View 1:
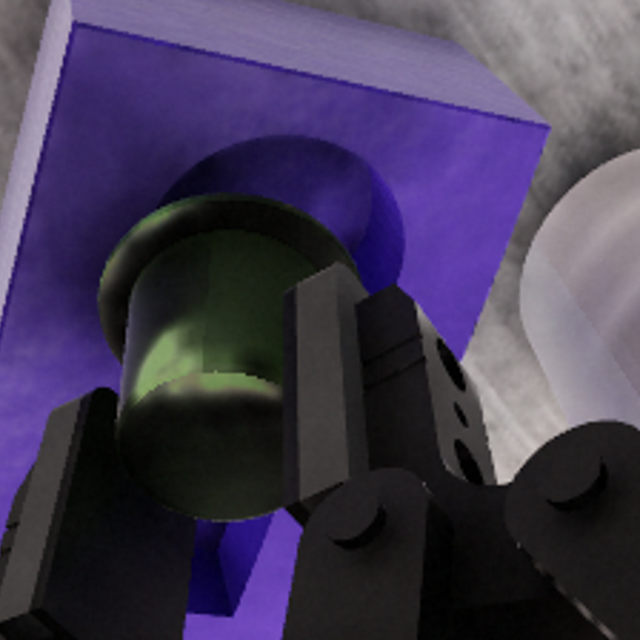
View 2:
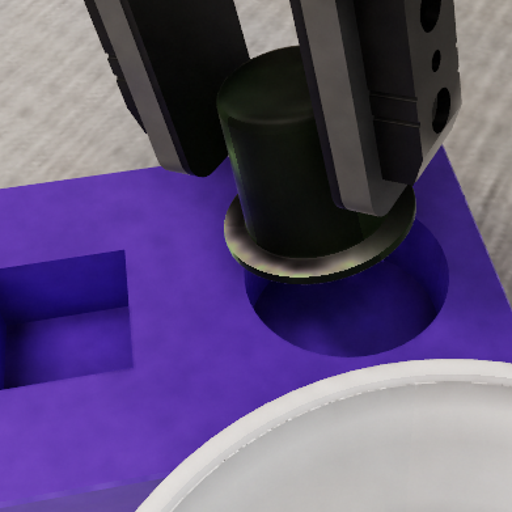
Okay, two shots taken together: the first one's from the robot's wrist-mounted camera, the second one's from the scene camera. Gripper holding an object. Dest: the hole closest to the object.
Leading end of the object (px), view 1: (231, 305)
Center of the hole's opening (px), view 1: (274, 261)
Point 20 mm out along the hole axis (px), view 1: (306, 336)
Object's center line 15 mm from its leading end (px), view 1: (226, 378)
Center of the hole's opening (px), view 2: (346, 270)
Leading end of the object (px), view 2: (319, 216)
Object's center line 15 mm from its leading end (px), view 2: (303, 149)
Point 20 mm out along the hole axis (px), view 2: (348, 194)
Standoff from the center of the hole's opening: 8.2 mm
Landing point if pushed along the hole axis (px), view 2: (320, 246)
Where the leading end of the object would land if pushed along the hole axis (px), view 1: (221, 276)

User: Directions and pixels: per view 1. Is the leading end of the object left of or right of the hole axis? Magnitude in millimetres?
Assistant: 7.4 mm left

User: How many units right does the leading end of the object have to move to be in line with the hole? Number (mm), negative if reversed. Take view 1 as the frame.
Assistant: 7.4

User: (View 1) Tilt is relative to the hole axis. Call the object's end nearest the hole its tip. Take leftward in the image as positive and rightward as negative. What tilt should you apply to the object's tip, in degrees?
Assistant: 13°

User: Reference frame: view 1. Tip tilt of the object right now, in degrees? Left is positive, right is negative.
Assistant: -13°

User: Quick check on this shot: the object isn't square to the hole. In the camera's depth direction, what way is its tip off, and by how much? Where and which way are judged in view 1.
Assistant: Toward the camera, 2°

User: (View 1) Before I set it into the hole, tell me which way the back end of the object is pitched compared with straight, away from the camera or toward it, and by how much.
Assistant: Away from the camera by 2°

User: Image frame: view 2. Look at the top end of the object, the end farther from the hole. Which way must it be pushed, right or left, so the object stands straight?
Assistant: Right

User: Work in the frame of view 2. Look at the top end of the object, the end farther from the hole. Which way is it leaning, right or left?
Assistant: Left
